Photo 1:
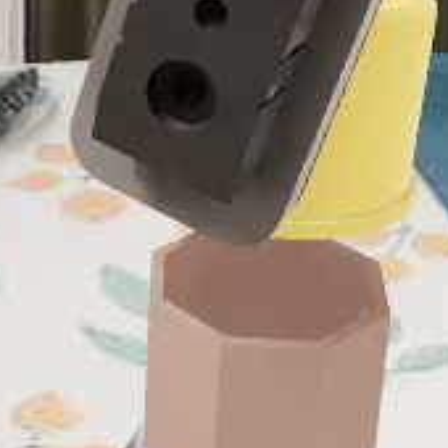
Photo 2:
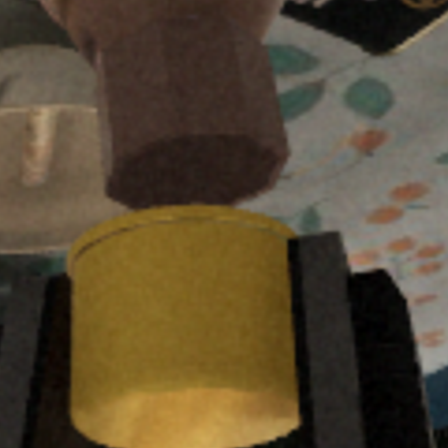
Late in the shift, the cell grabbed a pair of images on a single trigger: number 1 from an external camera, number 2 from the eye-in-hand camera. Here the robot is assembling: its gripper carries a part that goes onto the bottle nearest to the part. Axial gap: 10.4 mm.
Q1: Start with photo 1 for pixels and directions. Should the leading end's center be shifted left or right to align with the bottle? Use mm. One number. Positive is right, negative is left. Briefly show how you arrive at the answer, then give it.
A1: Leading end at x=261, y=173, bottle at x=266, y=280
Gap along the axis ≈ 10.4 mm
Pushed straight on, it lands at x=255, y=258
Its miss has a component of 13.3 px left
Scale that way ≈ 9.32 px/mm
Offset = 13.3 / 9.32 = 1.4 mm
So: +1.4

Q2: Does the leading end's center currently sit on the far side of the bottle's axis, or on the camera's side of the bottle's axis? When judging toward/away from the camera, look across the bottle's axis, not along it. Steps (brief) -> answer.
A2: Photo 1: leading end at x=261, y=173, bottle at x=266, y=280
Photo 2: leading end at x=185, y=257, bottle at x=197, y=176
Let g be the gap along the axis, d the offset away from photo 1's camera, and s the offset to the right in photo 1
s ≈ -1.4 mm
In photo 1 it looks 11.3 mm out along the axis: 0.86 g + 0.51 d = 11.3
In photo 2 it looks -3.4 mm across the axis (right is positive): -0.9 d - 0.44 s = -3.4
Solving: g = 10.5 mm, d = 4.5 mm
So: far side

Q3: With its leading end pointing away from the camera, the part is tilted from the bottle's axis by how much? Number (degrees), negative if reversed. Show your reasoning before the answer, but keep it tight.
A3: If it were straight, the part would be seen about 63° from end-on
It's seen about 68° from end-on
Its rear end leans 68 - 63 = 5° away from the camera, so its leading end points towards the camera
So: -5
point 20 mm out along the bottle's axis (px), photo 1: x=279, y=110
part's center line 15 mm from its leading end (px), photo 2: x=189, y=366
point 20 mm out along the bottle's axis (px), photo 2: x=219, y=311
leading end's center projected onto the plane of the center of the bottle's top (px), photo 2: x=175, y=190

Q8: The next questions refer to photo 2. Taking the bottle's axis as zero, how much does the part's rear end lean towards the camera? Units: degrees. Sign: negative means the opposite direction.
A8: +1
